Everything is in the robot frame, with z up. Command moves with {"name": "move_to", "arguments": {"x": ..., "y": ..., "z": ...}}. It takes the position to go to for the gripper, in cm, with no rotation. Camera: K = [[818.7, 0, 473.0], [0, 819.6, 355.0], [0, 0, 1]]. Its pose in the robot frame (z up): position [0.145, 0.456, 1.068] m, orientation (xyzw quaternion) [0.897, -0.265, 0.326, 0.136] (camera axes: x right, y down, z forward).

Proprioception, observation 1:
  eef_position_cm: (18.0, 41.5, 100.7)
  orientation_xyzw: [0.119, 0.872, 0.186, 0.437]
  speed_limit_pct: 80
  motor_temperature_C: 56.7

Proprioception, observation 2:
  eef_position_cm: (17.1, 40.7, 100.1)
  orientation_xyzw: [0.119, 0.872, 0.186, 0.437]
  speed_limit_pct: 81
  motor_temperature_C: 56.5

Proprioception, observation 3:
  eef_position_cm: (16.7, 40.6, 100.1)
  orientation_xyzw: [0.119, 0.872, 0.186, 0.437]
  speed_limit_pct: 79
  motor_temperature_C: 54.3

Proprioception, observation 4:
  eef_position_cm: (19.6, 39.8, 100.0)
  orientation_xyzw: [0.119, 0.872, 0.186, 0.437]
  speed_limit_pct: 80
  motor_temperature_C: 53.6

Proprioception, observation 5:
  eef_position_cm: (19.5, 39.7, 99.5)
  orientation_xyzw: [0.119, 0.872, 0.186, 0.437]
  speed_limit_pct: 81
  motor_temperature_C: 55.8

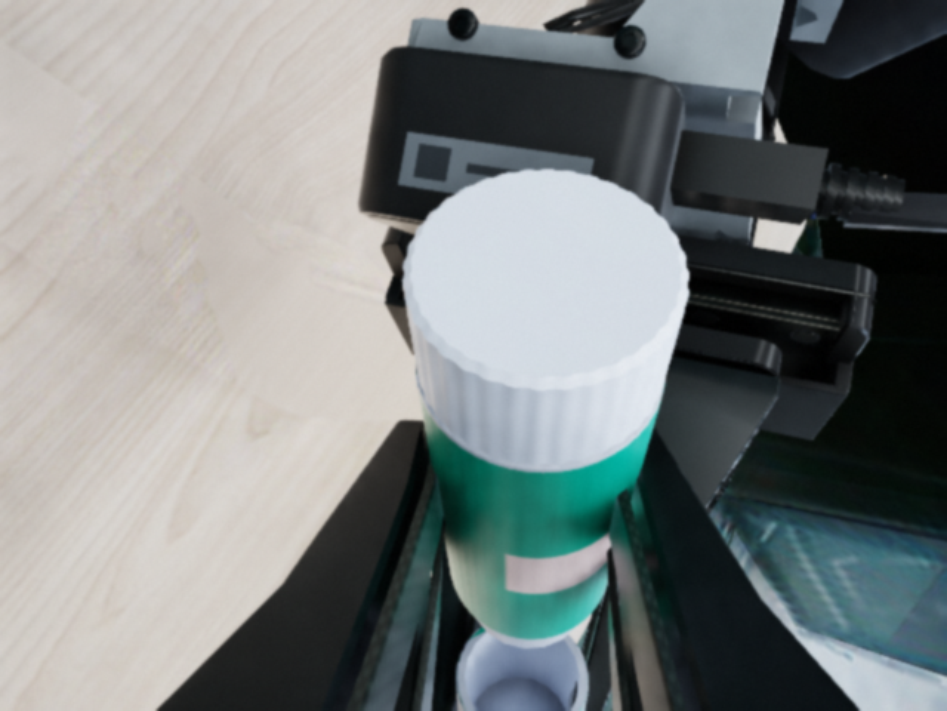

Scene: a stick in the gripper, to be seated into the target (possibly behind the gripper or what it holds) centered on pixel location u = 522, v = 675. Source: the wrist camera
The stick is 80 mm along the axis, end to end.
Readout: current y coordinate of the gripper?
39.7
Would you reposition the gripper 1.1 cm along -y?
{"name": "move_to", "arguments": {"x": 19.5, "y": 38.6, "z": 99.5}}
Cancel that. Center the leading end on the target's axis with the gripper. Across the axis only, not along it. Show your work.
Now at (19.5, 39.7, 99.5)
Move by (-0.2, -0.1, 0.1)
x: 19.5 - 0.2 = 19.3
y: 39.7 - 0.1 = 39.6
z: 99.5 + 0.1 = 99.6
Answer: {"name": "move_to", "arguments": {"x": 19.3, "y": 39.6, "z": 99.6}}
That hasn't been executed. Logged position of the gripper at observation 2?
(17.1, 40.7, 100.1)
